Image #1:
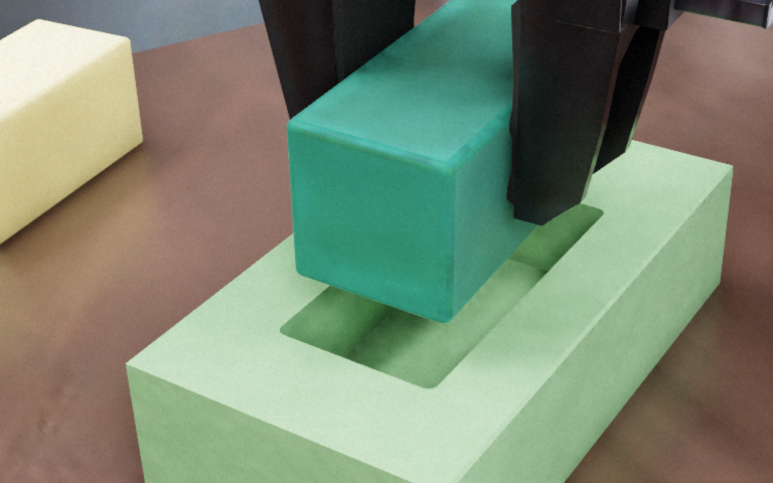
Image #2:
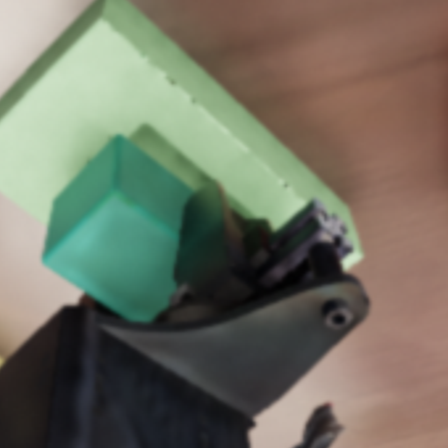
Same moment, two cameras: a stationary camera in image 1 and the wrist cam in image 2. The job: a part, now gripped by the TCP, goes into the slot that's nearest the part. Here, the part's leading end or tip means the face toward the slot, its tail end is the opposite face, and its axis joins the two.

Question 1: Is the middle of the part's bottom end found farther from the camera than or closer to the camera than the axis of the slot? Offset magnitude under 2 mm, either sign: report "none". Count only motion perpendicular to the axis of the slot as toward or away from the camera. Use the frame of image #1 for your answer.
farther
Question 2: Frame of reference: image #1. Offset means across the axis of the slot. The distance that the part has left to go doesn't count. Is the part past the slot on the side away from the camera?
Yes
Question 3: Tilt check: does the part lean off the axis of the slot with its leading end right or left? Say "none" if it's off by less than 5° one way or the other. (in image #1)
none
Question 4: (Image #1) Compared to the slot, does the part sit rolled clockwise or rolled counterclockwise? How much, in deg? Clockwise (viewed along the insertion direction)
2° counterclockwise
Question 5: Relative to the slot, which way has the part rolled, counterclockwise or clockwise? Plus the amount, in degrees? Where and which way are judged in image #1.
2° counterclockwise
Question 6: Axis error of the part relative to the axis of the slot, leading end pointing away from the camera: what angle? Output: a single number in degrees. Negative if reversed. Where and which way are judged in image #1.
1
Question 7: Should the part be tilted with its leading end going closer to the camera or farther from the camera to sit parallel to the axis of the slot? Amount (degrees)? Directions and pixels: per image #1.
1° closer
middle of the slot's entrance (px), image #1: (450, 268)
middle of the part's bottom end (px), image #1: (457, 213)
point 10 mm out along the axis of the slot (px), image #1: (450, 218)
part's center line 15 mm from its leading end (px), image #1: (458, 138)
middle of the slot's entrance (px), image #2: (186, 220)
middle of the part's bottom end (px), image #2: (167, 227)
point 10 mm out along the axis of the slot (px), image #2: (186, 240)
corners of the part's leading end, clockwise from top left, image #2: (118, 129), (278, 253), (210, 311), (50, 200)
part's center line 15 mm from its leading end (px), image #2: (168, 260)
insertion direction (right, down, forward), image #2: [-0.05, -0.56, 0.83]
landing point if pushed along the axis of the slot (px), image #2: (167, 212)
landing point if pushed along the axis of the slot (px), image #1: (457, 249)
